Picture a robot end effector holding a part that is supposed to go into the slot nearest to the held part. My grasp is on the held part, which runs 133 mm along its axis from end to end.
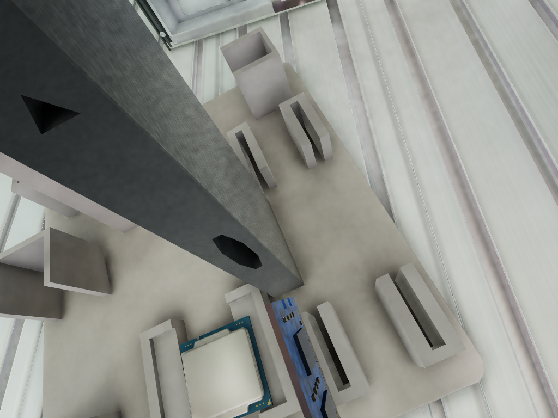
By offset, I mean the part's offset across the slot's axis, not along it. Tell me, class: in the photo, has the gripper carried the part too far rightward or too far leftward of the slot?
It has carried it too far rightward.
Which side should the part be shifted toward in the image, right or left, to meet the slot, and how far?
Left, 6.2 mm
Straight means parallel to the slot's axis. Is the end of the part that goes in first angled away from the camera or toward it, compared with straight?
toward
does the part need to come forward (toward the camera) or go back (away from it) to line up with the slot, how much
back, 11.5 mm
